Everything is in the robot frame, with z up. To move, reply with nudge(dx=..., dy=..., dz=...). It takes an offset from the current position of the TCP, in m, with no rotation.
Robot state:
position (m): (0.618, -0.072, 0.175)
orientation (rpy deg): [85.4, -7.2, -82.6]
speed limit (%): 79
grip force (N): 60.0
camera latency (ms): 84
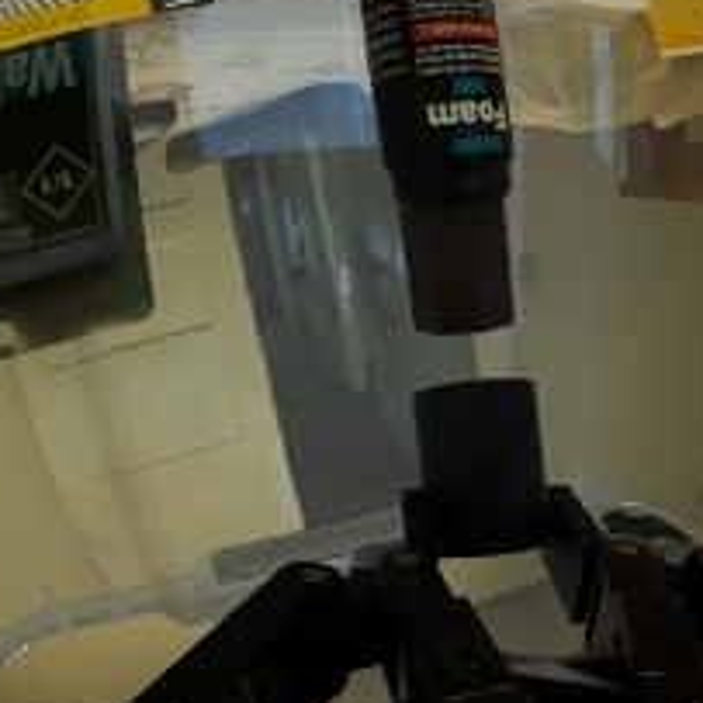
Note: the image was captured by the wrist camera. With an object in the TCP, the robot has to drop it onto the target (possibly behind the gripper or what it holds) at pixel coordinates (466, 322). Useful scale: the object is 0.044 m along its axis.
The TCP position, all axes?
(0.618, -0.072, 0.175)
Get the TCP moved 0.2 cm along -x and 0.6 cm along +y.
nudge(dx=-0.002, dy=0.006, dz=0.000)
